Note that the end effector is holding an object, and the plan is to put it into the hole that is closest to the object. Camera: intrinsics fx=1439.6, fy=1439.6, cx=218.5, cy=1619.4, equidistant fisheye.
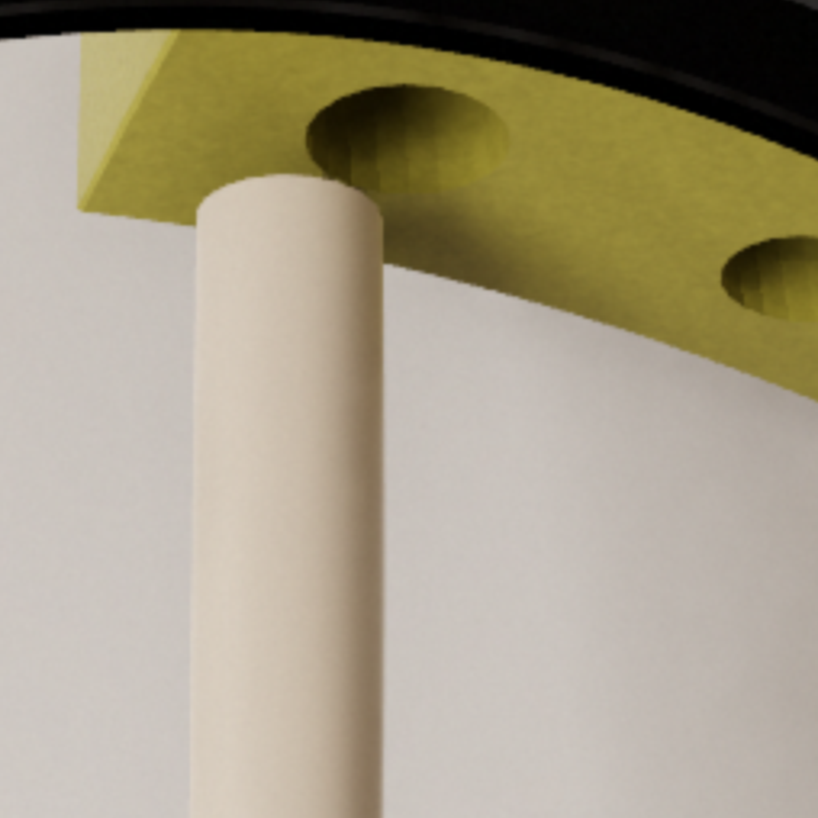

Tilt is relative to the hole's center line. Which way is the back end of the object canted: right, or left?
It's canted left.
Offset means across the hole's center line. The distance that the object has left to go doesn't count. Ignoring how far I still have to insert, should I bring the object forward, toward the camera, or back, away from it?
I should bring it forward.
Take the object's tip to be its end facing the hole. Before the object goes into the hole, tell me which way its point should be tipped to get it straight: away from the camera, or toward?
Away
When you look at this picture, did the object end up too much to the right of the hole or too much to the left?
left
